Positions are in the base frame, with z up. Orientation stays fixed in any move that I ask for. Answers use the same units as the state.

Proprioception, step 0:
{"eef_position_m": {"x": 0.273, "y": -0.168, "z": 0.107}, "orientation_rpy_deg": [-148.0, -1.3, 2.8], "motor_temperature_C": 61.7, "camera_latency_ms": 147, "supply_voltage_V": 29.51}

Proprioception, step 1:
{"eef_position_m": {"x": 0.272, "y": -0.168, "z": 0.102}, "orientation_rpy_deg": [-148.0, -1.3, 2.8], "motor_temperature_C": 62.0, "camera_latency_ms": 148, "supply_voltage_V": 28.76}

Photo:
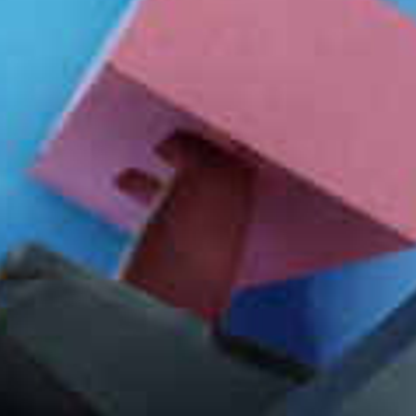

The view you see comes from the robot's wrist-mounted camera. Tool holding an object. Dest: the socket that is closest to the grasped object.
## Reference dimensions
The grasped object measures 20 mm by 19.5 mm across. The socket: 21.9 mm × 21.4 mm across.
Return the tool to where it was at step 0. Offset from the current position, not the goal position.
{"x": 0.001, "y": 0.000, "z": 0.005}

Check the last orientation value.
[-148.0, -1.3, 2.8]
